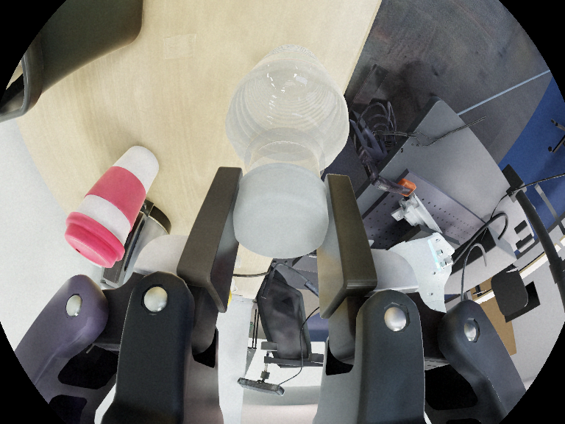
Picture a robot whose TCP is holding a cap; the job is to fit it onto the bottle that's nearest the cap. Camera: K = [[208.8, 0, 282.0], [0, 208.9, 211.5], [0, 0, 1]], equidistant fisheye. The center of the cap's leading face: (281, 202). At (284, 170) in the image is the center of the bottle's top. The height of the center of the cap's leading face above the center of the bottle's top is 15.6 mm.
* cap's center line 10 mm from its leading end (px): (279, 227)
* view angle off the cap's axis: 43 degrees
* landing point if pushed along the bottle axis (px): (283, 171)
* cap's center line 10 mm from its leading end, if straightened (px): (279, 229)
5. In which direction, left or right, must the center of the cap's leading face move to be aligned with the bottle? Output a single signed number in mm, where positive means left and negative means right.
0
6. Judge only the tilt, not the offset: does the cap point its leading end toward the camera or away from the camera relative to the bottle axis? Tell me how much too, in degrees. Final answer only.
away, 4 degrees
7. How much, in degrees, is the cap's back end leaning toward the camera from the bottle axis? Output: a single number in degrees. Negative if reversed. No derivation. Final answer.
4
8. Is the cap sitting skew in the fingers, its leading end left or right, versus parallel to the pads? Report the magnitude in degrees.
0 degrees
